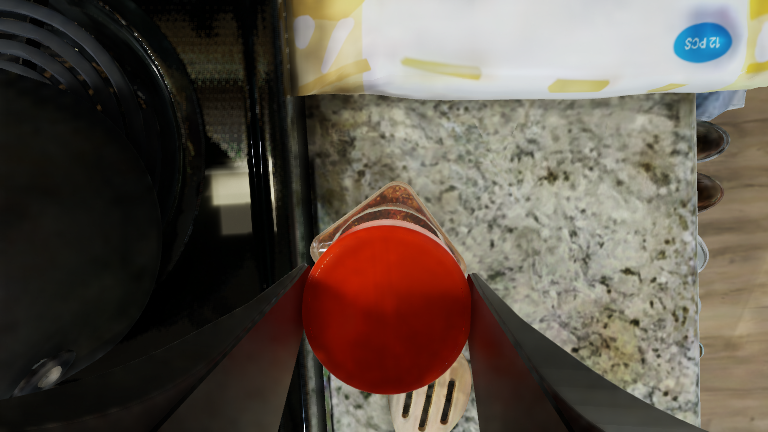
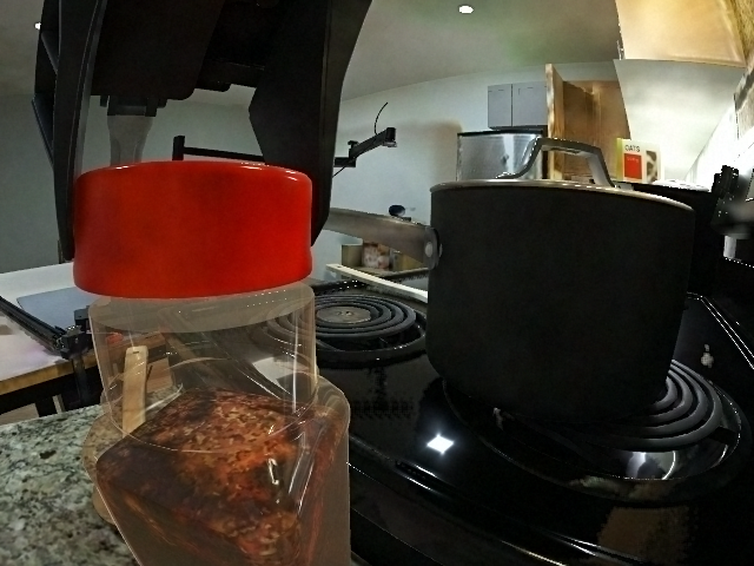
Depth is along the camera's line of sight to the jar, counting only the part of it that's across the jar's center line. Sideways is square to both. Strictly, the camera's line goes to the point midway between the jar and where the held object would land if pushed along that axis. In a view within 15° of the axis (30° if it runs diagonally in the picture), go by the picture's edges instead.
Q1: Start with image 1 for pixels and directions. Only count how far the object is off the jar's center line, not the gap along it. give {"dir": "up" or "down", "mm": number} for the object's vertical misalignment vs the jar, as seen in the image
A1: {"dir": "down", "mm": 6.7}
